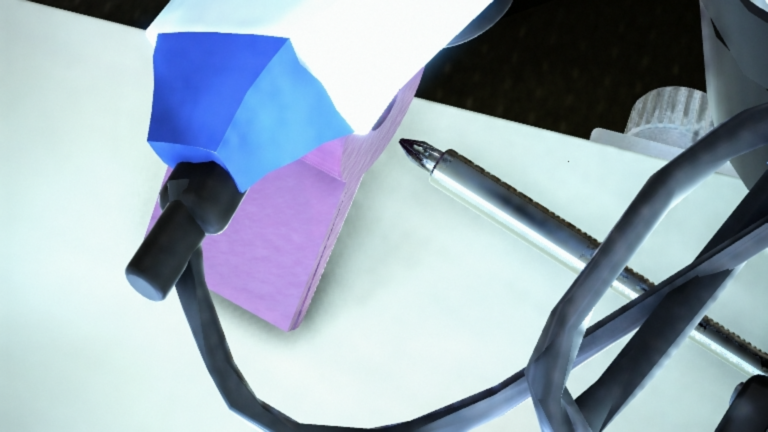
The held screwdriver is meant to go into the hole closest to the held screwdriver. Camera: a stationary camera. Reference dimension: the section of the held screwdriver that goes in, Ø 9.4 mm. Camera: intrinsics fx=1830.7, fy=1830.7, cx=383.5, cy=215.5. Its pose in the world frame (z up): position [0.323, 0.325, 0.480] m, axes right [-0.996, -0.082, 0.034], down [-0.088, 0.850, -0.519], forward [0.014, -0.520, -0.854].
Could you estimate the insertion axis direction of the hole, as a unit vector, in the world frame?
[0.90, -0.44, 0.00]
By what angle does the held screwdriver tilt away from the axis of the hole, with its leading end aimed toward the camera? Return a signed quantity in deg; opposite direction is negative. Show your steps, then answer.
Leading end at [399, 140]
50 mm back along its center line: [581, 254]
If it were straight, that would be at [590, 238]
The difference has a component of 0.7 px away from the camera
At about 0.62 px/mm, that's 0.7 / 0.62 = 1.1 mm
Its back end leans asin(1.1 / 50) = 1° that way, so its leading end points toward the camera
Answer: 1
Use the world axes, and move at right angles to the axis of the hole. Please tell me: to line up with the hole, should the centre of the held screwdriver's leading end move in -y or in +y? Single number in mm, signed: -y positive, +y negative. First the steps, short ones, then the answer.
Move down in the image ≈ -5.8 mm, along [0.38, 0.77, -0.52]
Move away from the camera ≈ -3.5 mm, along [-0.23, -0.46, -0.86]
y: -5.8 × 0.77 + -3.5 × -0.46 = -2.9 mm
Answer: 2.9
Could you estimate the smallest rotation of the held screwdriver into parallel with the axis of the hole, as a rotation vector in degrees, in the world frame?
[2, 3, 3]
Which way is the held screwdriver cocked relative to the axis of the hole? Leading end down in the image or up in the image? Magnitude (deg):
up, 5°
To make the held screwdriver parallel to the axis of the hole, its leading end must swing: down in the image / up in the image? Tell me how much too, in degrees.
down, 5°
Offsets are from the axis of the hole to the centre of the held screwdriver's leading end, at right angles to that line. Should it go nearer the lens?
Yes
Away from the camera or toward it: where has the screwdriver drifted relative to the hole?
Away from it
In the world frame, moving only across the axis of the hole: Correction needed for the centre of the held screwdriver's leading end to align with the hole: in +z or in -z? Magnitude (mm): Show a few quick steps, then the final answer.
Move down in the image ≈ -5.8 mm, along [0.38, 0.77, -0.52]
Move away from the camera ≈ -3.5 mm, along [-0.23, -0.46, -0.86]
z: -5.8 × -0.52 + -3.5 × -0.86 = 6.0 mm
Answer: +z, 6.0 mm
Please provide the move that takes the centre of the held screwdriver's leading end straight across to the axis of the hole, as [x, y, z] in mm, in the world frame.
[-1.4, -2.8, 6.0]
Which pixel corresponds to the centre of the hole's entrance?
[385, 104]
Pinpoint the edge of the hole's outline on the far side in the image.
[392, 108]
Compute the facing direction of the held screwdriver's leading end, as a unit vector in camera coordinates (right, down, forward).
[-0.82, -0.53, 0.22]
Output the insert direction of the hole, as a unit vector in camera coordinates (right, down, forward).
[-0.86, -0.45, 0.24]
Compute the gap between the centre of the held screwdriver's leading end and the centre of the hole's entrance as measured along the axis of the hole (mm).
6.0 mm
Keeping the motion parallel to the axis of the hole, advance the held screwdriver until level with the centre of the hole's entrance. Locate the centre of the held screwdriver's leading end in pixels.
[377, 128]
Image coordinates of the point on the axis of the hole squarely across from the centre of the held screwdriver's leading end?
[407, 116]
